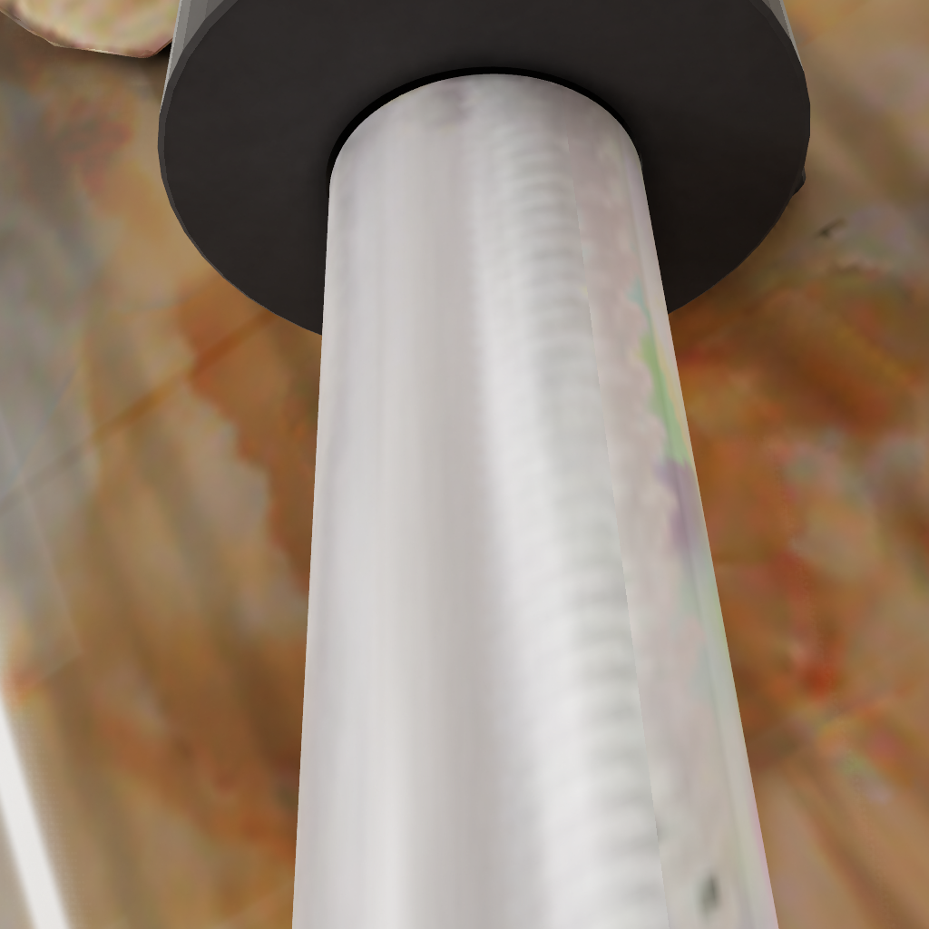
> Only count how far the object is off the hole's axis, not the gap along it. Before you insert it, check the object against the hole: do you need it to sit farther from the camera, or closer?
Farther
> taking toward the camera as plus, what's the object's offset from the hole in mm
+1.9 mm
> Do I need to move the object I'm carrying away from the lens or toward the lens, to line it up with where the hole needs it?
I need to move it away from the lens.
